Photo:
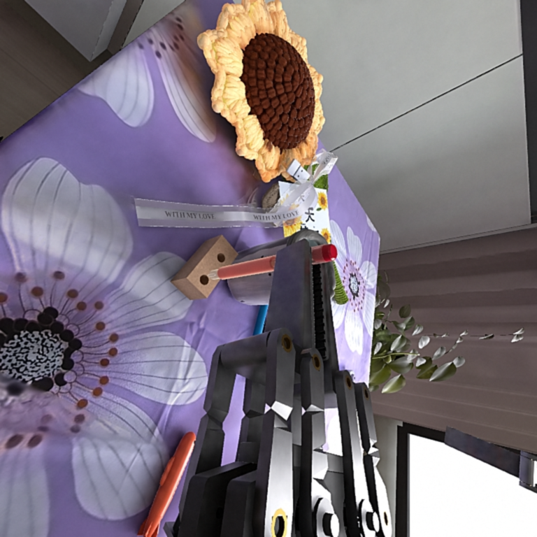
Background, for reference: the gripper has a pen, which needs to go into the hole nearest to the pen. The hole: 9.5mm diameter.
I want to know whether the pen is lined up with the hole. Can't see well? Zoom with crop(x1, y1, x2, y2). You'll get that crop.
crop(170, 230, 270, 330)
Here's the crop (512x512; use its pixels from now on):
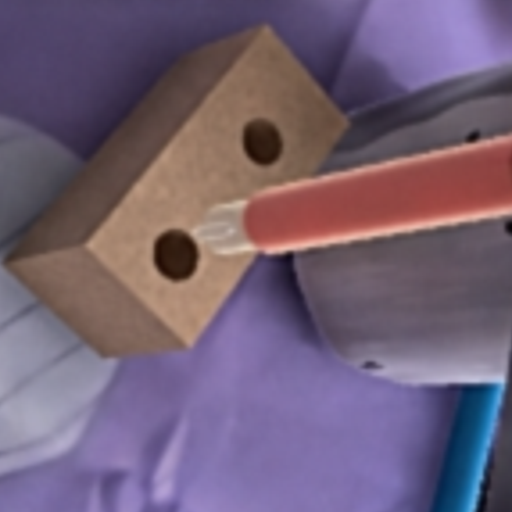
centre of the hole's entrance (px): (176, 255)
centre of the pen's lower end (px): (195, 234)
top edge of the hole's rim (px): (170, 228)
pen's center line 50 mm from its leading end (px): (391, 196)
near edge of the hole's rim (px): (153, 260)
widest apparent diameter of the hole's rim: 54 px
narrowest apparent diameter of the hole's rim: 46 px
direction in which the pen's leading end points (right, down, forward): [-0.73, 0.13, 0.67]
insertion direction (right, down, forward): [-0.73, 0.14, 0.67]
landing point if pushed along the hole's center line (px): (165, 241)
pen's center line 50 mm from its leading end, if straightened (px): (390, 192)
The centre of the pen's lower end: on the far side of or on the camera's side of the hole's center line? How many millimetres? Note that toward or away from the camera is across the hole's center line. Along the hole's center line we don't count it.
camera's side, 1.7 mm
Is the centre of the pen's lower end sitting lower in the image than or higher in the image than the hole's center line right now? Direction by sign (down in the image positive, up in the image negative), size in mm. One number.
-2.8
